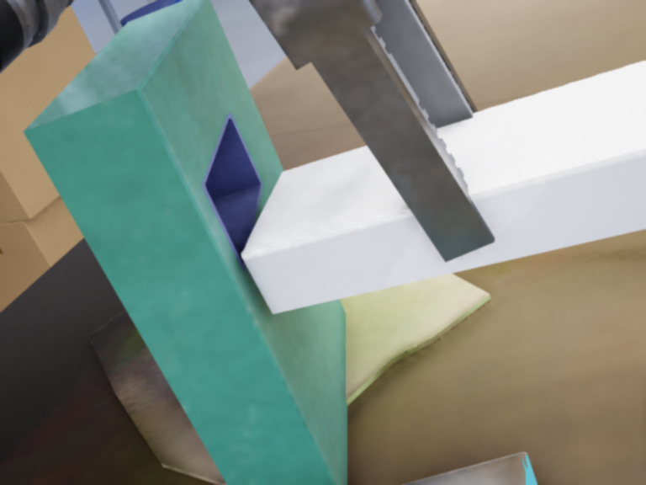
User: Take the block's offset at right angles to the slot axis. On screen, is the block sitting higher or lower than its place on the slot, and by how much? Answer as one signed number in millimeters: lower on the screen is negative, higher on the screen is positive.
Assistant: -17.0 mm
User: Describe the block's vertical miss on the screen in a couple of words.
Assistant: Too far down
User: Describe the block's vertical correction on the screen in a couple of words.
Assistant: Move it up
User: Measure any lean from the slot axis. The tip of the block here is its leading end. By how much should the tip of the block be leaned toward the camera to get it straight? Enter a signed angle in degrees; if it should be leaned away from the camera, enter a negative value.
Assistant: 10°
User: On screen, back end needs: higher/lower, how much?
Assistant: Higher, 2°
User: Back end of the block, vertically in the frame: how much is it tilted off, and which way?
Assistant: 2°, down
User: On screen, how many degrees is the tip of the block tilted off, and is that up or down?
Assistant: 2°, up
